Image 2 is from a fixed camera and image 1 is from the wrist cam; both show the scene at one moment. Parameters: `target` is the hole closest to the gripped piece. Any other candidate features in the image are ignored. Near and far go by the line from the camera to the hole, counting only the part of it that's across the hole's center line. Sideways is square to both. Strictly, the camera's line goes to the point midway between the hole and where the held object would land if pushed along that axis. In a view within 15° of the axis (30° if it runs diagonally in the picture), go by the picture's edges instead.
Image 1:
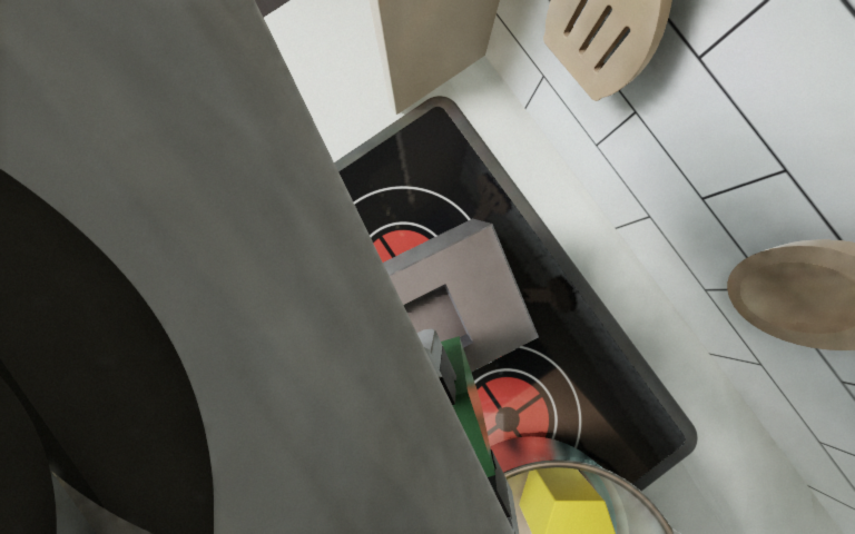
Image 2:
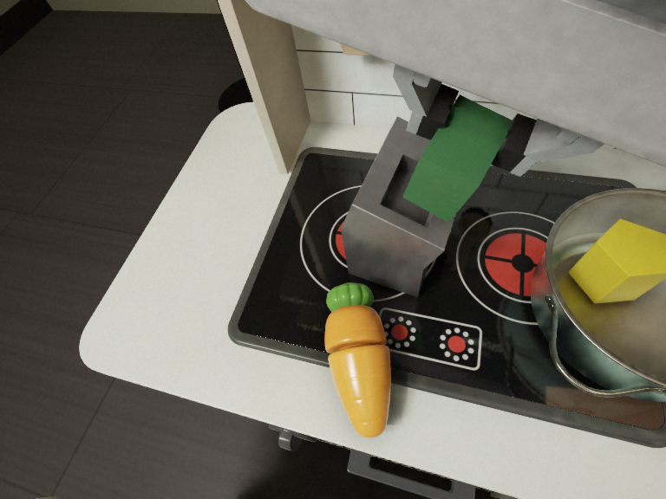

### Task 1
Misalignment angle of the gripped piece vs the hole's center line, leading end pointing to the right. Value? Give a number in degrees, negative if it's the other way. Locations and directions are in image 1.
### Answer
11
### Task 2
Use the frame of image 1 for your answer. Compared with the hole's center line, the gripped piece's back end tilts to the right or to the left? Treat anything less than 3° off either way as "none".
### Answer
Left
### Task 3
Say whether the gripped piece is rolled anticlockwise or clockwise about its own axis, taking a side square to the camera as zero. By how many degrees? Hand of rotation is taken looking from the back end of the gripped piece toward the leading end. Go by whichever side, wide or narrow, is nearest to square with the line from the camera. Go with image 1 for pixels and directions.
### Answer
Anticlockwise, 23°
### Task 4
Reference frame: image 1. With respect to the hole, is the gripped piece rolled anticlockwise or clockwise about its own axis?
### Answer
Clockwise
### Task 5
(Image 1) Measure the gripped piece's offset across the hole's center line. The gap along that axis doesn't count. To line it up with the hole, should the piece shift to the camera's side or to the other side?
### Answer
the camera's side
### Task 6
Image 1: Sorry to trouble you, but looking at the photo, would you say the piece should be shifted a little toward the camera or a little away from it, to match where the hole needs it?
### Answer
toward
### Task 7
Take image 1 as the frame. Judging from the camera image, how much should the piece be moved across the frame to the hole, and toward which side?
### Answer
4 mm toward the right
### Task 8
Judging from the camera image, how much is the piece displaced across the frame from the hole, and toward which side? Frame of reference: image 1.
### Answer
4 mm toward the left
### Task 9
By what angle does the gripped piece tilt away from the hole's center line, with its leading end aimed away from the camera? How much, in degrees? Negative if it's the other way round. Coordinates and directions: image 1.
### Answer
5
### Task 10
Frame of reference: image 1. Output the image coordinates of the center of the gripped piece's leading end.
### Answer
(421, 382)
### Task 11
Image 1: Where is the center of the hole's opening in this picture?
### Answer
(416, 336)
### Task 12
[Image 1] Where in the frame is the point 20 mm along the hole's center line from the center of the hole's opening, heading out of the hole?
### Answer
(424, 357)
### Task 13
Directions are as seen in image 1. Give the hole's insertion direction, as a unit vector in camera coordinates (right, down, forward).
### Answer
[-0.17, -0.20, 0.96]
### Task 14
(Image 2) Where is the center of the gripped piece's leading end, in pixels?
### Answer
(441, 182)
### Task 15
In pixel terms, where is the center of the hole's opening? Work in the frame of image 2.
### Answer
(415, 189)
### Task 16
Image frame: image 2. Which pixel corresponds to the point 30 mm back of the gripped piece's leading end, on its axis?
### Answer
(462, 148)
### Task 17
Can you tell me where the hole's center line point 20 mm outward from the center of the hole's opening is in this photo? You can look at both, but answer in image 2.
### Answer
(429, 168)
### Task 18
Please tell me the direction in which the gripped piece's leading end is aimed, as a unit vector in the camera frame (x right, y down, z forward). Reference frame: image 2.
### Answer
[-0.02, 0.31, 0.95]
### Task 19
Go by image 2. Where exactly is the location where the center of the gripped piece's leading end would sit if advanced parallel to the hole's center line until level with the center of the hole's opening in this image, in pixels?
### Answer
(425, 202)
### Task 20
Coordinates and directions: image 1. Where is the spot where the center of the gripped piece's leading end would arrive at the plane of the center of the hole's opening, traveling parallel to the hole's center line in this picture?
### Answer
(413, 358)
